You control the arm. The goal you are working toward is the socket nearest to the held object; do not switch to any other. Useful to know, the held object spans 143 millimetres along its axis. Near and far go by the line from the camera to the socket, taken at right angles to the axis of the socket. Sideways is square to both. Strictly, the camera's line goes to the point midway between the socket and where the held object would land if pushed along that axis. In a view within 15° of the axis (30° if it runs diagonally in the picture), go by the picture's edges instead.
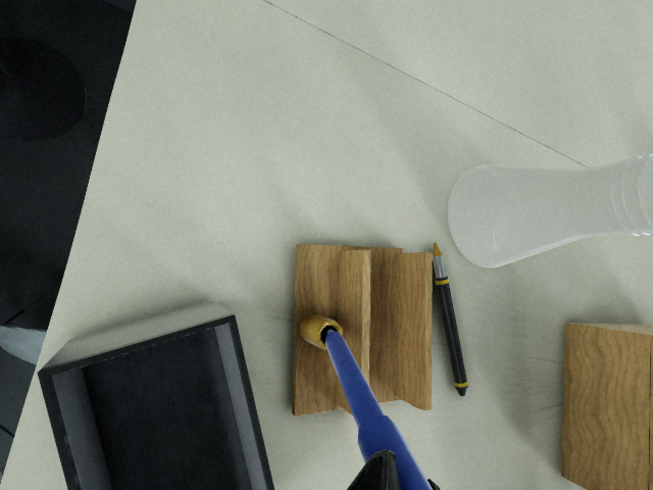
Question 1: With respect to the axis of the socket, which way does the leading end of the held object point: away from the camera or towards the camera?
away
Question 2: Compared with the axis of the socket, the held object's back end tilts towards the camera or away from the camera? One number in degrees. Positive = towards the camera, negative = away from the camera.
+11
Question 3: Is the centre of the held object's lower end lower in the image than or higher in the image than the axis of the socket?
higher
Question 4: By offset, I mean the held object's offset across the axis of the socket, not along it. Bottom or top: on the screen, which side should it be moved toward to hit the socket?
bottom
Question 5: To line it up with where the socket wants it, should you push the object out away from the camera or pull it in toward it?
Push out
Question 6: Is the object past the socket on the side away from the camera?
No
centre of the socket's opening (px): [329, 335]
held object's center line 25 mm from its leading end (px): [337, 348]
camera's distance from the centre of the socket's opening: 23.8 cm
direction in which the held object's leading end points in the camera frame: [-0.16, -0.14, 0.98]
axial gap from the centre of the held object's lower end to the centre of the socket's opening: 3.9 mm
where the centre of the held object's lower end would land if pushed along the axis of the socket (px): [327, 330]
